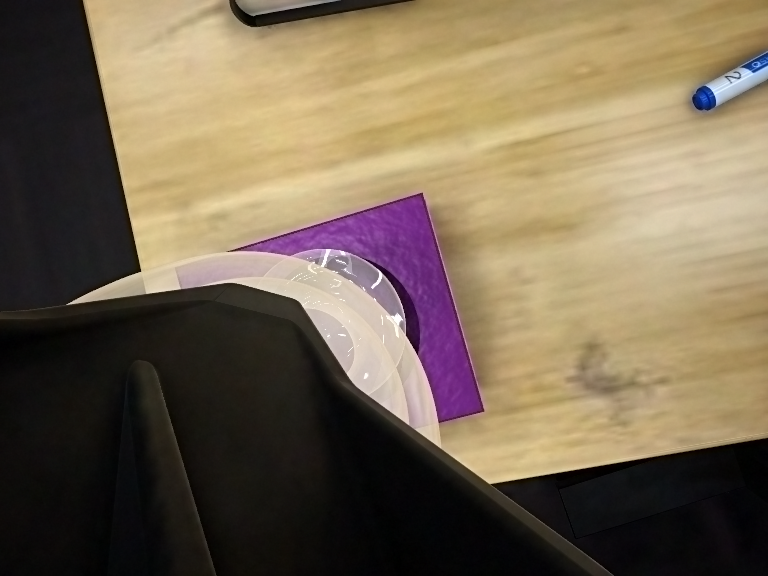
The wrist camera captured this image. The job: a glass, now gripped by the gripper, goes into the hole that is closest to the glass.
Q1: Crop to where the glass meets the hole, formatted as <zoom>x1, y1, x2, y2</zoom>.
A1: <zoom>200, 150, 520, 470</zoom>
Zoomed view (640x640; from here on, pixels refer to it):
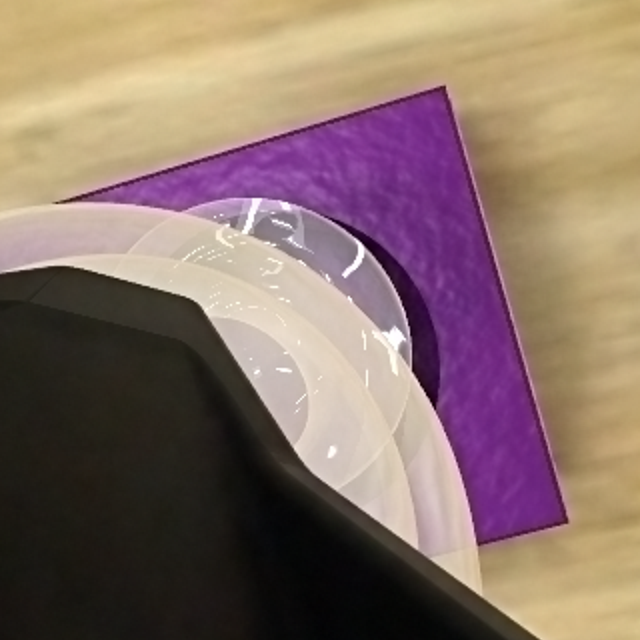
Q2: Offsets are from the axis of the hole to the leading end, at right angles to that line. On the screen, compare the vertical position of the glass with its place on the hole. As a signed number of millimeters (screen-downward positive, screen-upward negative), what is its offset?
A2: -3.8 mm
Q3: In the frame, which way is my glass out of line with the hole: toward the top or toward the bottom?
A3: top
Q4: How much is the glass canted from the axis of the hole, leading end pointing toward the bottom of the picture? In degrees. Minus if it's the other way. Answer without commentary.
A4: -12
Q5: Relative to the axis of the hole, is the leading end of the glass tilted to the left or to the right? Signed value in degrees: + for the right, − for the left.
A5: 0
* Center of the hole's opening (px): x=280, y=368
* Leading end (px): x=254, y=353
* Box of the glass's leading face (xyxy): [101, 197, 411, 499]
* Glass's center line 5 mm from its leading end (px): x=248, y=361
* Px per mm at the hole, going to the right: 5.2
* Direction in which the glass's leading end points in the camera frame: [0.11, -0.23, 0.97]
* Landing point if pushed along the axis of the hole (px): x=264, y=348
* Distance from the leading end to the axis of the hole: 4.9 mm
